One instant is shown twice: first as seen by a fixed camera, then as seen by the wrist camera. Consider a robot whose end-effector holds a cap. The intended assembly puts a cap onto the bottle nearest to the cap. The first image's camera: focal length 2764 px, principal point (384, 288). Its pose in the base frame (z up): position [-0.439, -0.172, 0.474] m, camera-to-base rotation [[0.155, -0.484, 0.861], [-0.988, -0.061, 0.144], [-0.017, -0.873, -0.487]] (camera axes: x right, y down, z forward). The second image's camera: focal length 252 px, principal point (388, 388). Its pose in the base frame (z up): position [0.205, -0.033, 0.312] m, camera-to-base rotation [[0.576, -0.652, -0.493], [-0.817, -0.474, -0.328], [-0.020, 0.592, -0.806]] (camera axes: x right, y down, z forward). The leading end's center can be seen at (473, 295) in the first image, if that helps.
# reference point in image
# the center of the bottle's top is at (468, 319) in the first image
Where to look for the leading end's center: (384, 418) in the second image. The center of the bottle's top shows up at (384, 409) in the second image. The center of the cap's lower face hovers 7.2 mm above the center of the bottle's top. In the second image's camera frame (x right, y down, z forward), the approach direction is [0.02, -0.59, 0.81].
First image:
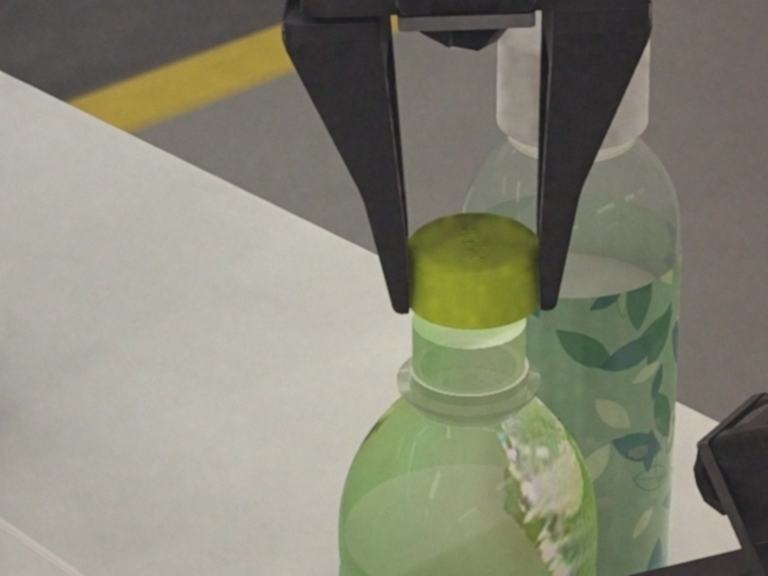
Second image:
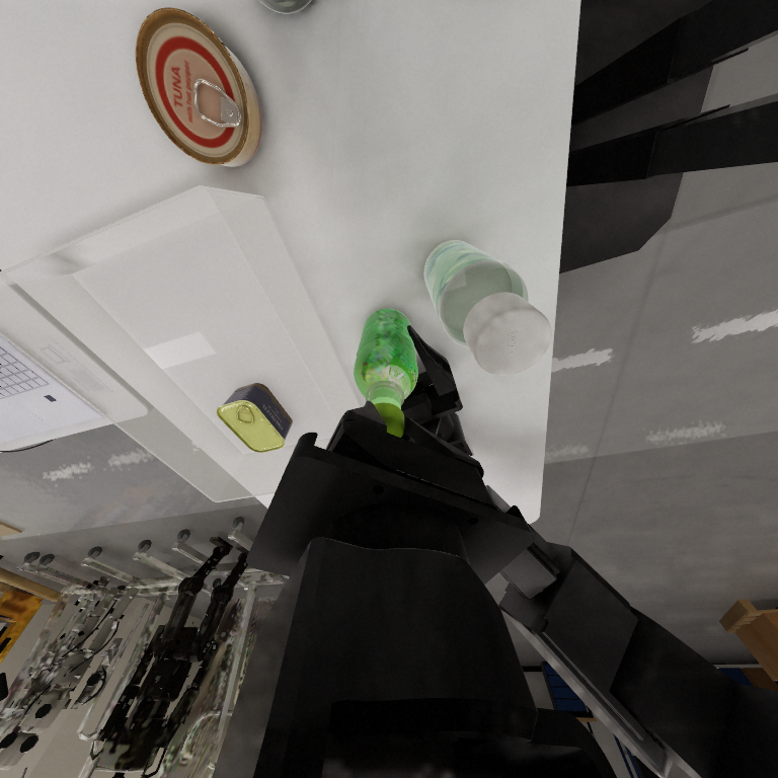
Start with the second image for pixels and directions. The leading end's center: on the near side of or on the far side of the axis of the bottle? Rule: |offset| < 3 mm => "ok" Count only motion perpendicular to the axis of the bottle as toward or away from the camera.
ok
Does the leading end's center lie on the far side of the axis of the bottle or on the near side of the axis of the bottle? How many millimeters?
2 mm to the far side
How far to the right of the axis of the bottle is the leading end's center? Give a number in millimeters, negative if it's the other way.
0
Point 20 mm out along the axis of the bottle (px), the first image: (468, 241)
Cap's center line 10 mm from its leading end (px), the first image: (473, 256)
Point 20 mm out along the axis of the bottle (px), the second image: (383, 428)
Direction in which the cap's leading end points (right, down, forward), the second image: [0.03, -0.59, 0.81]
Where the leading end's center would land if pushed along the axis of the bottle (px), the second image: (384, 411)
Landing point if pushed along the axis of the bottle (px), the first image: (474, 323)
